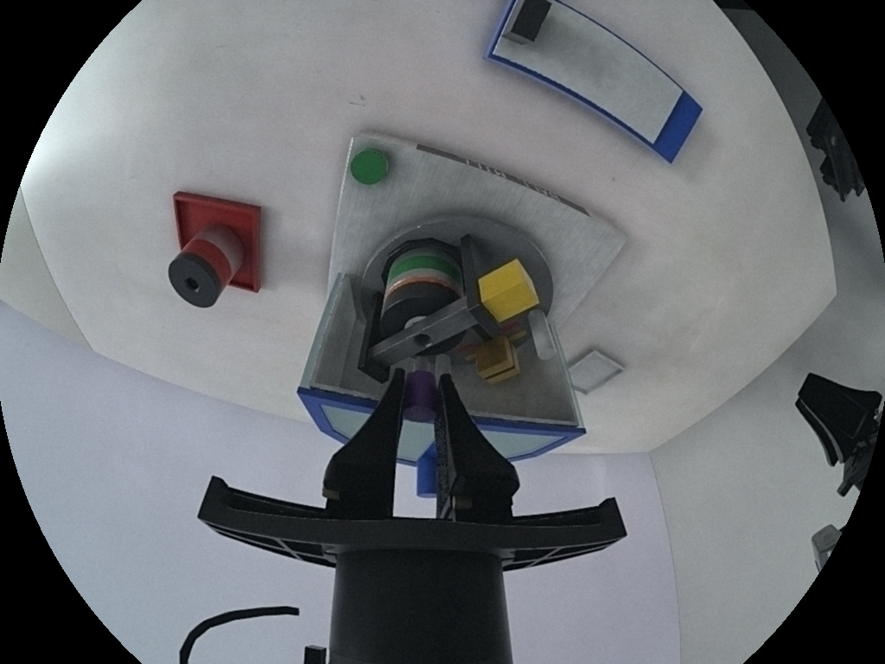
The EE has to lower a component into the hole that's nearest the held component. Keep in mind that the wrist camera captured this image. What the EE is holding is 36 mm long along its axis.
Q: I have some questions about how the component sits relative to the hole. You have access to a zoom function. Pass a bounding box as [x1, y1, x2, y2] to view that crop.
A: [360, 320, 470, 430]
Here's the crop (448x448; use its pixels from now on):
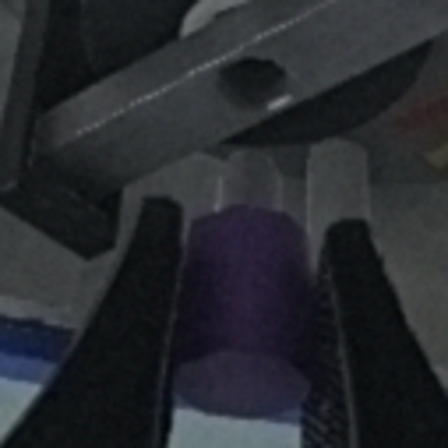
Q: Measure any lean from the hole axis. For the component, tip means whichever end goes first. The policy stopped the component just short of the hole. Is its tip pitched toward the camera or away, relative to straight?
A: Its tip is pitched away from the camera.
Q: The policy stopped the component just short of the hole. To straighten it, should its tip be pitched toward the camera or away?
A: Its tip should be pitched toward the camera.
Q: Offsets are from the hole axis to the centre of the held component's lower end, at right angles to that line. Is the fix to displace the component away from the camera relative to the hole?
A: No
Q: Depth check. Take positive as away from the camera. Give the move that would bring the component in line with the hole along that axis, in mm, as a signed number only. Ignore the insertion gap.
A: -4.3
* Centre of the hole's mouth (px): [254, 85]
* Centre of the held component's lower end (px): [250, 161]
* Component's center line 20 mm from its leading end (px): [245, 280]
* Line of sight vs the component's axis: 50 degrees
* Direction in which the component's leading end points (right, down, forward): [-0.01, -0.70, 0.71]
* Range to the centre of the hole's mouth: 17.7 cm
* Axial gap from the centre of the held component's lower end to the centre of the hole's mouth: 10.3 mm
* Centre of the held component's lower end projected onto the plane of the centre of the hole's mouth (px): [253, 104]
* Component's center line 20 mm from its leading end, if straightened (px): [245, 285]
